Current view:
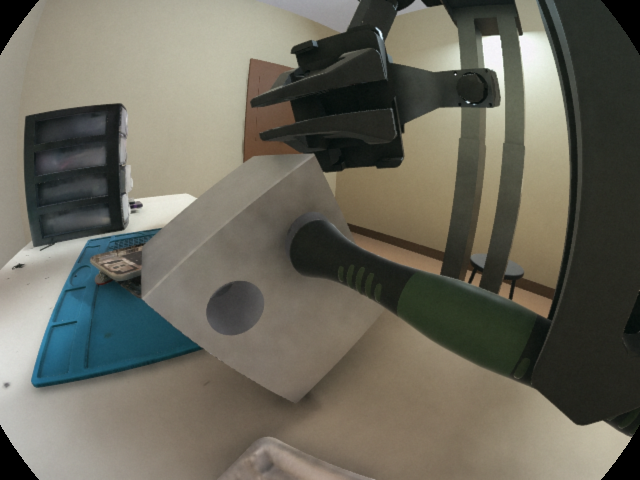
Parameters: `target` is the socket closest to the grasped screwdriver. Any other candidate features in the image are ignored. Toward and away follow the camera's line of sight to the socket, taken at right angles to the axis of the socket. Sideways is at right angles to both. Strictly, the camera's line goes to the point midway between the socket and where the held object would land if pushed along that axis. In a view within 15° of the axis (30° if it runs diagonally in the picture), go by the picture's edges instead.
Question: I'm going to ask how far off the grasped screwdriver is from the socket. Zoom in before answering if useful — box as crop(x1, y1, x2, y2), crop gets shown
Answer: crop(170, 140, 490, 460)
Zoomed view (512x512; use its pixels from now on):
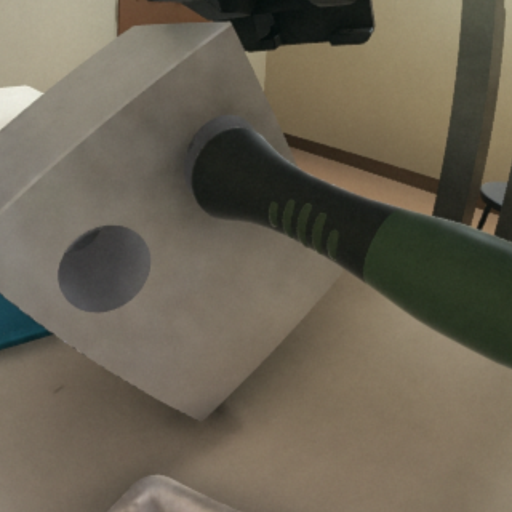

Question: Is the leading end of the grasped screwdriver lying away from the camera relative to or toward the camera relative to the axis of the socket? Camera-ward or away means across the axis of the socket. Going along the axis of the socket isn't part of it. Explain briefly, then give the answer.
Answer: Leading end at x=225, y=170, socket at x=224, y=161
Gap along the axis ≈ 4.4 mm
Pushed straight in, it lands at x=212, y=164
Its miss has a component of 9.5 px toward the camera
Scale that way ≈ 3.84 px/mm
Offset = 9.5 / 3.84 = 2.5 mm
Answer: toward

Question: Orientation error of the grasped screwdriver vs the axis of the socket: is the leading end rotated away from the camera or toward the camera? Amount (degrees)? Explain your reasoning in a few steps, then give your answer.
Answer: If it were straight, the grasped screwdriver would be seen about 40° from end-on
It's seen about 40° from end-on
Its back end leans 40 - 40 = 0°
Answer: 0°

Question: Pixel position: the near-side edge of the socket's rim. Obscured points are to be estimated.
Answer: x=189, y=144

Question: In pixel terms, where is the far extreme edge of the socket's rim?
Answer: x=255, y=175

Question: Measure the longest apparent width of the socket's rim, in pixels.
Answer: 94 px

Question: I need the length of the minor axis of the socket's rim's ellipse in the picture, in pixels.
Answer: 72 px

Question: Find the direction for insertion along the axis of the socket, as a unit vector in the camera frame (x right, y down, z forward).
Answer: [-0.60, -0.26, 0.75]

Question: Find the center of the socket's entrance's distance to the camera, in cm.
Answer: 8.4 cm

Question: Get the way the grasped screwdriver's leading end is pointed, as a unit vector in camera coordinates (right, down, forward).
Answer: [-0.61, -0.26, 0.75]

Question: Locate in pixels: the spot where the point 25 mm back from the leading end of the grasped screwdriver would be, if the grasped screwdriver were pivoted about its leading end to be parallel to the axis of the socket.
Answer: x=321, y=216
